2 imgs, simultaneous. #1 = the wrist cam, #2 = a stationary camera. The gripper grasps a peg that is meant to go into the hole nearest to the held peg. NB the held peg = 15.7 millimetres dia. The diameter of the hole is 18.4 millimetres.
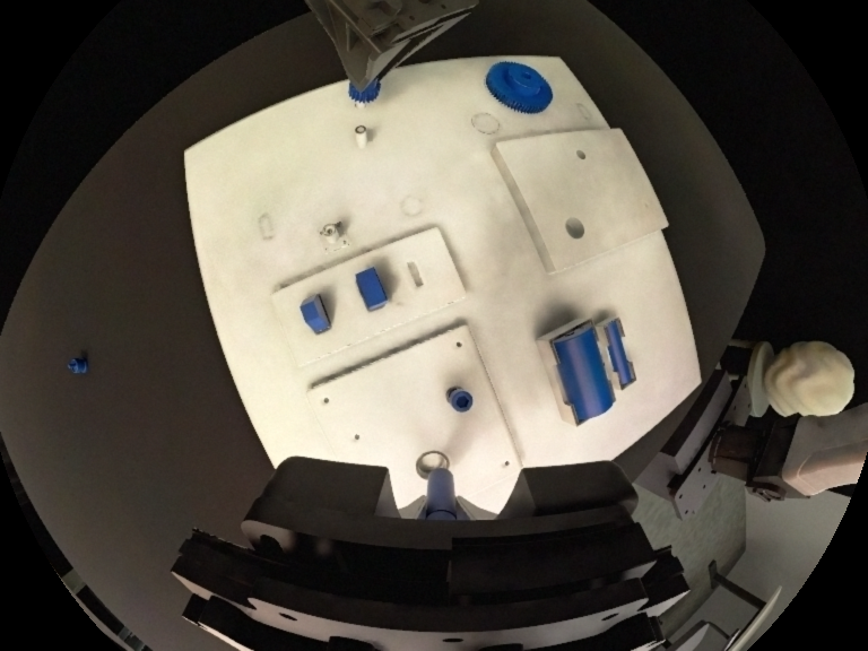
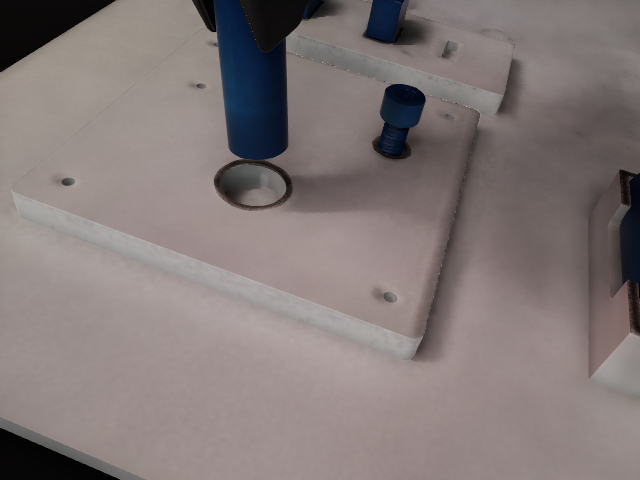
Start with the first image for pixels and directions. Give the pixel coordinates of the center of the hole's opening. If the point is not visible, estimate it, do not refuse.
(432, 466)
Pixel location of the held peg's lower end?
(440, 478)
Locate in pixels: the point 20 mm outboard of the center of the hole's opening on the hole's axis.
(438, 479)
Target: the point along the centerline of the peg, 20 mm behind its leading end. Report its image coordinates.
(440, 494)
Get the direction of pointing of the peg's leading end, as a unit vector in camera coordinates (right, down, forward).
[0.02, 0.03, 1.00]
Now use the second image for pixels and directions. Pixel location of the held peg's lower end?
(258, 145)
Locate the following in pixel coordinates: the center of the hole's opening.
(253, 184)
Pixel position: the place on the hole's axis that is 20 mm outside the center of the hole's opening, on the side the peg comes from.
(259, 125)
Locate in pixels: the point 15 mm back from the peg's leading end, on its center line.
(255, 91)
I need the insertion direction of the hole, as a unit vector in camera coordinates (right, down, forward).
[-0.15, 0.69, 0.71]
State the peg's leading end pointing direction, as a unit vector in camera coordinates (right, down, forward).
[-0.01, 0.77, 0.63]
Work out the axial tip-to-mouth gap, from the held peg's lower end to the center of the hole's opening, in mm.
16
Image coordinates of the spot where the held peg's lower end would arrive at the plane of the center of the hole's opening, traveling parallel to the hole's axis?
(254, 191)
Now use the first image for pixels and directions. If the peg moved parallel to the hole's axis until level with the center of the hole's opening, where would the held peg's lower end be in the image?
(436, 468)
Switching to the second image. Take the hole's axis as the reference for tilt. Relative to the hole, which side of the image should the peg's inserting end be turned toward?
Left
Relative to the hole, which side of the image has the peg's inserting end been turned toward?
Right
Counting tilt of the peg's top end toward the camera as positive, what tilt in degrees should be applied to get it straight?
6°
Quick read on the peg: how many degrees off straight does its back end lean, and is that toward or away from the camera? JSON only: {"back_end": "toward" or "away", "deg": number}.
{"back_end": "away", "deg": 6}
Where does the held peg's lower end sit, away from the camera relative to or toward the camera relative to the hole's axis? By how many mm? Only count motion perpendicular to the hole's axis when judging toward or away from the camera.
3 mm toward
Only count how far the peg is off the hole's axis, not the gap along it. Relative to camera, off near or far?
Near
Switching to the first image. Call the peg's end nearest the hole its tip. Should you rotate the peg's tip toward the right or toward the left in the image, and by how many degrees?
Toward the left, 10°
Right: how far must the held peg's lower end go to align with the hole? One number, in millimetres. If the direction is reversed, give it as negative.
-2
